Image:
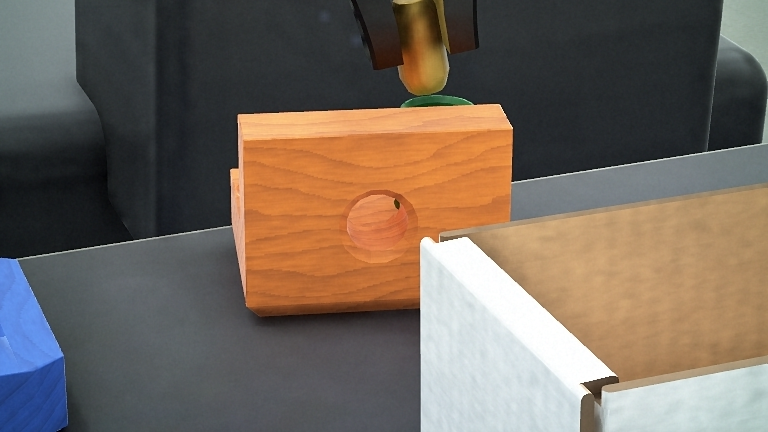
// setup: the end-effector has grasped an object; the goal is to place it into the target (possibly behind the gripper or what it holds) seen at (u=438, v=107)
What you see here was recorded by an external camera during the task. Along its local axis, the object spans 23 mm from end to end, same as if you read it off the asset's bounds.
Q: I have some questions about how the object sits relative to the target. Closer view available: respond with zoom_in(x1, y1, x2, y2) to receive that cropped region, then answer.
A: zoom_in(330, 0, 540, 210)
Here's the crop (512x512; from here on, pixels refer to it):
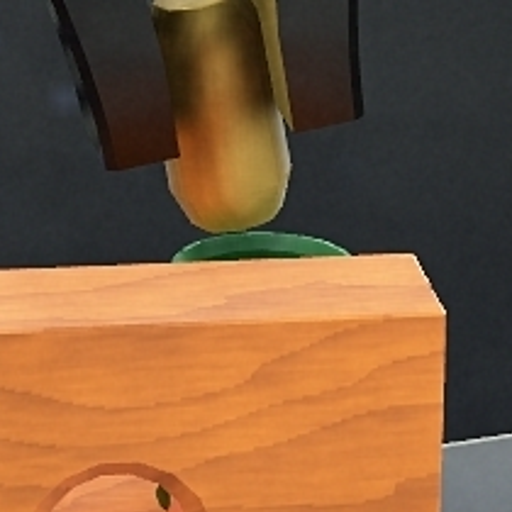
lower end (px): [238, 217]
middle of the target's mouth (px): [264, 263]
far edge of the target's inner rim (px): [264, 236]
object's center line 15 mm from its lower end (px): [210, 72]
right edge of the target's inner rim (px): [344, 264]
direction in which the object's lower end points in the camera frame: [0.18, 0.90, 0.40]
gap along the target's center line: 3.3 mm
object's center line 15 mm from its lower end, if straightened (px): [240, 68]
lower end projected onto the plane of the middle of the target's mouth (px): [237, 249]
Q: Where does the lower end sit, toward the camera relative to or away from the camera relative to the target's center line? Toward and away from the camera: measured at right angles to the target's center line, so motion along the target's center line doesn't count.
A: away
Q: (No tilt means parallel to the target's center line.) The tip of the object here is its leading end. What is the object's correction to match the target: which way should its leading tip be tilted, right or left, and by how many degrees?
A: Left, 11 degrees
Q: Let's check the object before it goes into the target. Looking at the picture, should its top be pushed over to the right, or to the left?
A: Right
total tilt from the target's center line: 11°
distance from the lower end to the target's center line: 4.6 mm
